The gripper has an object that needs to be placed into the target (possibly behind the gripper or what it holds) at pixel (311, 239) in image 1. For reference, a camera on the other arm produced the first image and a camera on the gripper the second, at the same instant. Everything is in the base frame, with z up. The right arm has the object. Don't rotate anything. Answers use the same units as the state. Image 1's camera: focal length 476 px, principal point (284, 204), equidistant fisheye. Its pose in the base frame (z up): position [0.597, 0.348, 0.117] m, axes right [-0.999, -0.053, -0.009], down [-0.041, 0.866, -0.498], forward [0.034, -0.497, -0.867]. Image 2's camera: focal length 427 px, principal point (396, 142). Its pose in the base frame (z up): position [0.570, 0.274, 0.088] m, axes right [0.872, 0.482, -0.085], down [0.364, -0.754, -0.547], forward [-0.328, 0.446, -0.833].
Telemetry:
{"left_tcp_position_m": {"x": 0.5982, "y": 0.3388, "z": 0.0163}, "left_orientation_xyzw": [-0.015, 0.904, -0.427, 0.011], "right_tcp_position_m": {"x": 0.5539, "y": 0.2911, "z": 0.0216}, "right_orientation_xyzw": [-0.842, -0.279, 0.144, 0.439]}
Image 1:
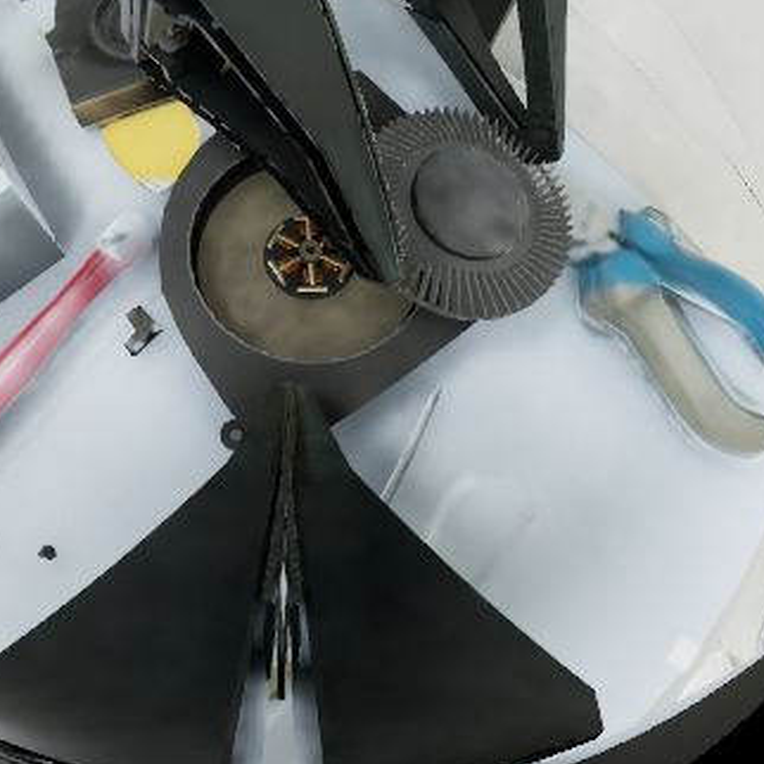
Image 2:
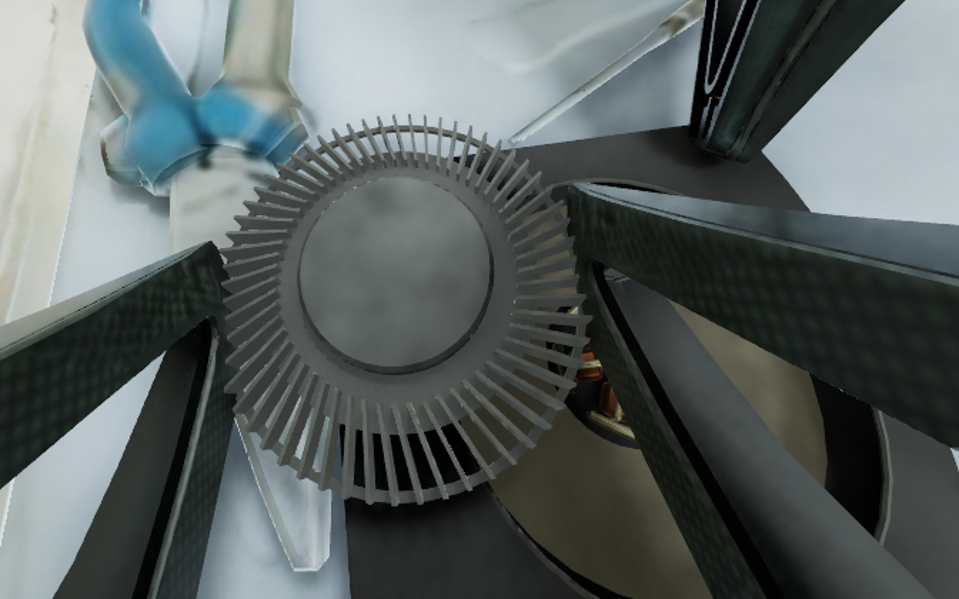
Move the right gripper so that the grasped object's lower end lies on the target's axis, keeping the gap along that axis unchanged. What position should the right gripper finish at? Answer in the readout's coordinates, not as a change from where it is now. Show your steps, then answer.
Now at {"x": 0.5539, "y": 0.2911, "z": 0.0216}
Move by {"x": 0.0390, "y": 0.0077, "z": 0.0000}
x: 0.5539 + 0.0390 = 0.5929
y: 0.2911 + 0.0077 = 0.2988
z: 0.0216 + 0.0000 = 0.0216
=> {"x": 0.5929, "y": 0.2988, "z": 0.0216}
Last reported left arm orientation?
[-0.015, 0.904, -0.427, 0.011]
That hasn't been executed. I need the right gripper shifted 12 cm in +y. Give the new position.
{"x": 0.5539, "y": 0.4111, "z": 0.0216}
